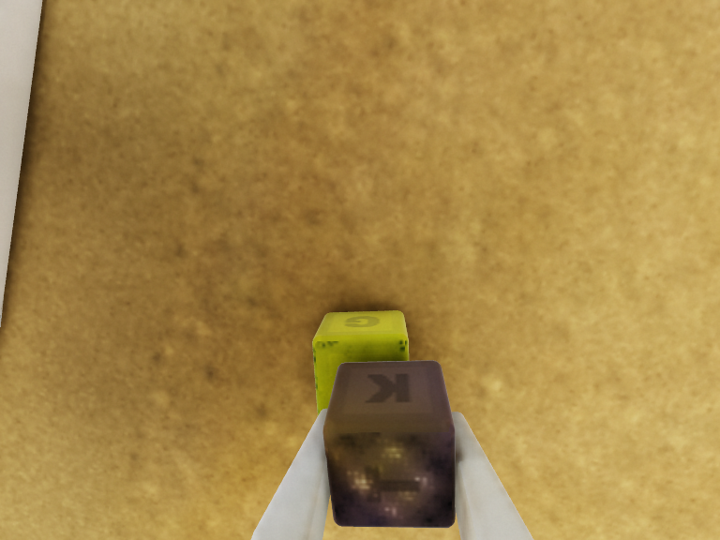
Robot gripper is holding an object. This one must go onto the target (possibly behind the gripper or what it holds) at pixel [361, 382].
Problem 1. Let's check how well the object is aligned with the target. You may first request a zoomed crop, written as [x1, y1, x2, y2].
[280, 270, 550, 540]
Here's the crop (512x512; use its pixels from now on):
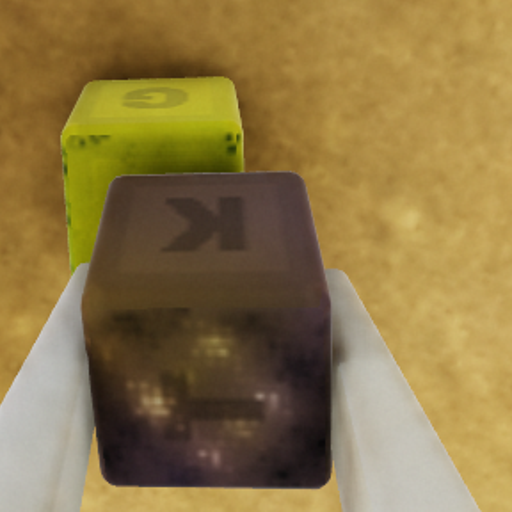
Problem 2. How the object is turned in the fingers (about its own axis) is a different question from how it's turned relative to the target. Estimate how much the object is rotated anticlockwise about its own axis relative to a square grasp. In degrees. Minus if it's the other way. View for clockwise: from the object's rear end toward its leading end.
+3
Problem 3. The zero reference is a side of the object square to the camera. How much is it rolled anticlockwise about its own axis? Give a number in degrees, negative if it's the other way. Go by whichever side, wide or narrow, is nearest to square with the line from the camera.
+3
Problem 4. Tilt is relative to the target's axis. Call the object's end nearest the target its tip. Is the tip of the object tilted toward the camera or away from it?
toward
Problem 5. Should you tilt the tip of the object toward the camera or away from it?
away
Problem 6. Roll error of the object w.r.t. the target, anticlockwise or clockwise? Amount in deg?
1 deg anticlockwise
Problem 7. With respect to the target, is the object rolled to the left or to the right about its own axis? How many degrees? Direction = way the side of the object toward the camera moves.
1 deg left
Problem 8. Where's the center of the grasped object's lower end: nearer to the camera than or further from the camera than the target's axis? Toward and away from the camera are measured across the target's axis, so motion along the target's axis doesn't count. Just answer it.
further
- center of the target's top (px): (154, 214)
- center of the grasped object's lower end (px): (209, 250)
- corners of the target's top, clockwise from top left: (61, 132), (239, 127), (244, 293), (72, 295)
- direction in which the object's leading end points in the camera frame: [0.08, -0.30, 0.95]
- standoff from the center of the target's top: 5 mm
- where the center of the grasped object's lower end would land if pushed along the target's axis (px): (209, 238)
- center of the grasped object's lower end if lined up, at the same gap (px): (152, 225)
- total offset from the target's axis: 12 mm
